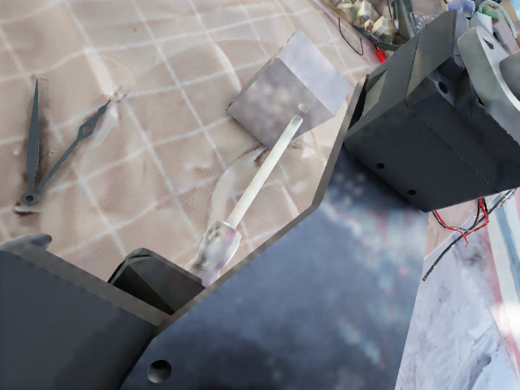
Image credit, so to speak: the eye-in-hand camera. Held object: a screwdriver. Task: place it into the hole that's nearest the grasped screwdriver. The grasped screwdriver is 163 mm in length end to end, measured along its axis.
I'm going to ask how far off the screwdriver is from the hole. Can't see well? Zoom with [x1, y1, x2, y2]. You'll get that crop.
[240, 60, 340, 160]
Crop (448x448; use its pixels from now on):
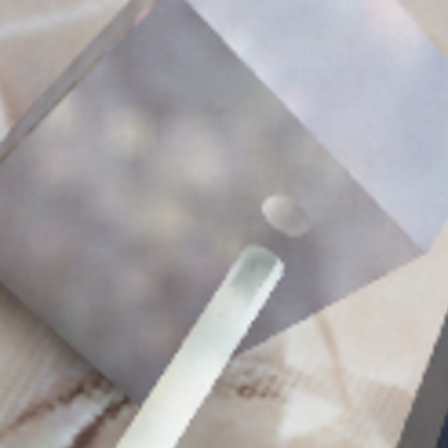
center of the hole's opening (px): [286, 215]
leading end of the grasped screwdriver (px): [262, 261]
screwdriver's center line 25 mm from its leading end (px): [182, 399]
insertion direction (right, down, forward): [0.46, -0.78, 0.42]
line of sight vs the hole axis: 47°
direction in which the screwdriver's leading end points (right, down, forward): [0.47, -0.82, 0.33]
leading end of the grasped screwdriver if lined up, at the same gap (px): [259, 260]
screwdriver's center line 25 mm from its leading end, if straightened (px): [185, 389]
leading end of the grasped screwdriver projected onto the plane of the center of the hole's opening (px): [290, 216]
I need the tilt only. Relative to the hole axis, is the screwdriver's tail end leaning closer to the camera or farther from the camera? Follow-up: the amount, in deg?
farther, 6°
